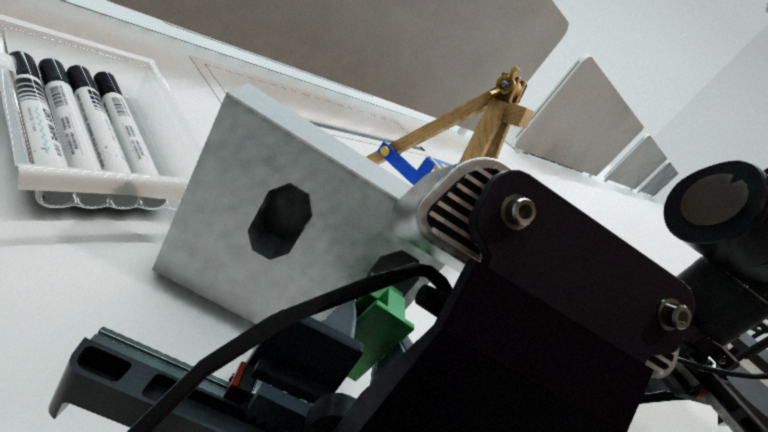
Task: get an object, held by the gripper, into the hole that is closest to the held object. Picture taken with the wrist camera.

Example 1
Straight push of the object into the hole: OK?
No. Swing the object's rear end 2.4° left, pivoting on its leading end. Move the object 6.6 mm right and 7.0 mm closer to the camera. Then slide it straight in.

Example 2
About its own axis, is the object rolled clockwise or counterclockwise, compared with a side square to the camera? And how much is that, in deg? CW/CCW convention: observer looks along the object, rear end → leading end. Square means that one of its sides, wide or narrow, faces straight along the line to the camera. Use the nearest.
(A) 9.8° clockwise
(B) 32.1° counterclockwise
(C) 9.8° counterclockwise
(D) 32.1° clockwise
D

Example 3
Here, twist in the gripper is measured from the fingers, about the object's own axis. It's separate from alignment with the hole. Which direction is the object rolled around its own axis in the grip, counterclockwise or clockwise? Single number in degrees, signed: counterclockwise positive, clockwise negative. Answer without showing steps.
-6.7
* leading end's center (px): (371, 298)
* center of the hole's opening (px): (386, 284)
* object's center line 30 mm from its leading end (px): (366, 339)
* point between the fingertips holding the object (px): (366, 314)
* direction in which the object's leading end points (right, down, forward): [0.05, -0.44, 0.89]
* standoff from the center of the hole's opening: 4.3 mm
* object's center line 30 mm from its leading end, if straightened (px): (363, 340)
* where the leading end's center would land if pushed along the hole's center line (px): (372, 293)
